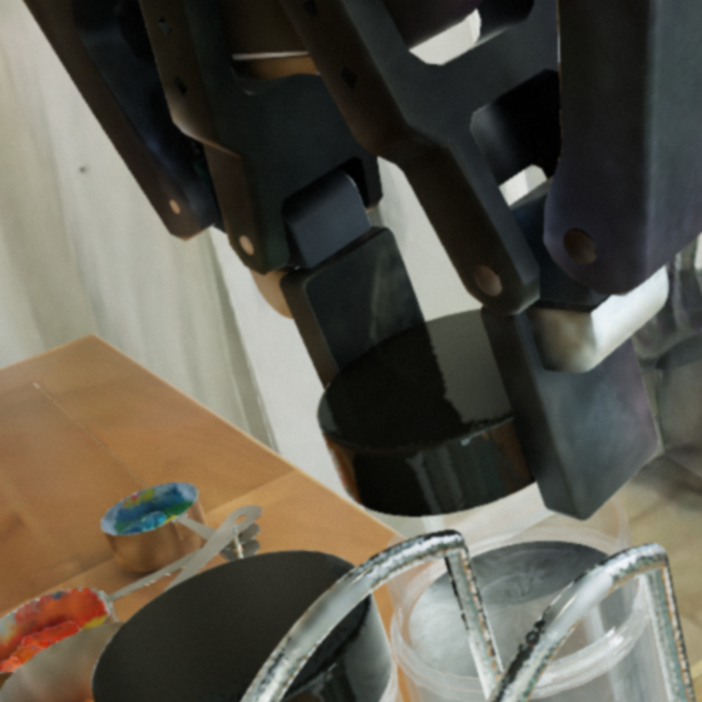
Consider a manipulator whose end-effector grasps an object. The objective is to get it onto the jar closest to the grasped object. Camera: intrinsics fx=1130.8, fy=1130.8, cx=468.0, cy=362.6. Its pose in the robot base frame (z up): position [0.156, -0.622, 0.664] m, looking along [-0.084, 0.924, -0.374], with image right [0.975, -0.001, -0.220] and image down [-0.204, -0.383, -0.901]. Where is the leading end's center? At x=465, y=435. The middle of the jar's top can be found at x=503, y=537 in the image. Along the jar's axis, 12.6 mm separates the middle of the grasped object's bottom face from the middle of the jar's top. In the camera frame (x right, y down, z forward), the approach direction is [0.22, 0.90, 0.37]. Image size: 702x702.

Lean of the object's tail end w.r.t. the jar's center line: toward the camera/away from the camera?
Toward
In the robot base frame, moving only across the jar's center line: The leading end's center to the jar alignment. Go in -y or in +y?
-y
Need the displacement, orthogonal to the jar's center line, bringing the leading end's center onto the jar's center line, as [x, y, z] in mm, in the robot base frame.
[3.4, -13.6, 0.0]
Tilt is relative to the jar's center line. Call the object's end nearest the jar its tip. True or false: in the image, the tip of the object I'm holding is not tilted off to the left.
True
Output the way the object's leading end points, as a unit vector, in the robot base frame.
[0.06, 0.09, -0.99]
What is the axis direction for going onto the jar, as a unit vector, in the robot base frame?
[0.00, 0.00, -1.00]
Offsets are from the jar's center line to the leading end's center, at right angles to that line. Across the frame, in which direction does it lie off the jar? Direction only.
left
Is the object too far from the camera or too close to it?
Too far from the camera, by 14 mm.
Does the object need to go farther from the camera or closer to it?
Closer to the camera, by 14 mm.
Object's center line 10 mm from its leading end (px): x=448, y=384
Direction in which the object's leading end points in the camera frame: [0.28, 0.85, 0.45]
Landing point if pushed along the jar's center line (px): x=481, y=499
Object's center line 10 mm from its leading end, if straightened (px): x=451, y=381
